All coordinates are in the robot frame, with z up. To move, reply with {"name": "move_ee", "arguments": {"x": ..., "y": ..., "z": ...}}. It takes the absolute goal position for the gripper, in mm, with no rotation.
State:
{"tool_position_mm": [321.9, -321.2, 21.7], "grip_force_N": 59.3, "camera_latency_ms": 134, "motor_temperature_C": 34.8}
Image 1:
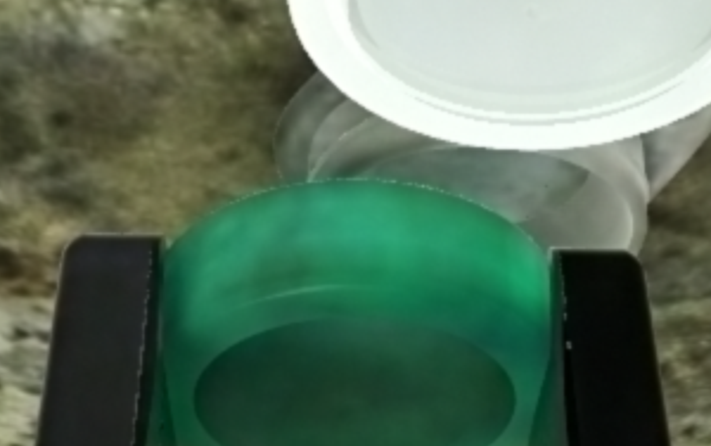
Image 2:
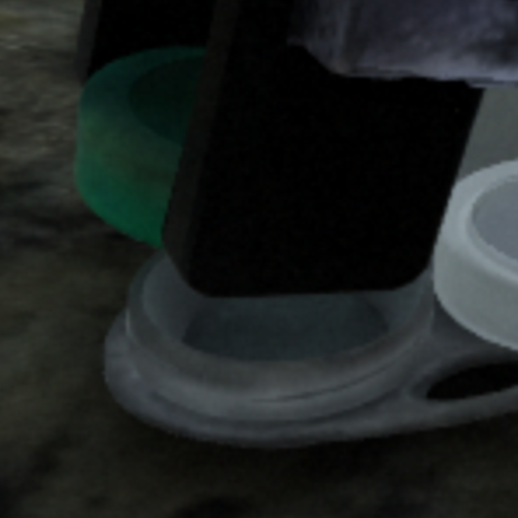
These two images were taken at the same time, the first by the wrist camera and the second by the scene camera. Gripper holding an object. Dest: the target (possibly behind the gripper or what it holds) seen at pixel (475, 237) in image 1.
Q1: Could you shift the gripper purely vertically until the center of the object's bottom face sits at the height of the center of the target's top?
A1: {"name": "move_ee", "arguments": {"x": 321.9, "y": -321.2, "z": 15.2}}
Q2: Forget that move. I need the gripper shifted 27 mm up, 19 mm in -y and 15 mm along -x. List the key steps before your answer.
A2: Now at [321.9, -321.2, 21.7]
Move by [-15.0, -19.0, 27.0]
x: 321.9 - 15.0 = 306.9
y: -321.2 - 19.0 = -340.2
z: 21.7 + 27.0 = 48.7
So: {"name": "move_ee", "arguments": {"x": 306.9, "y": -340.2, "z": 48.7}}
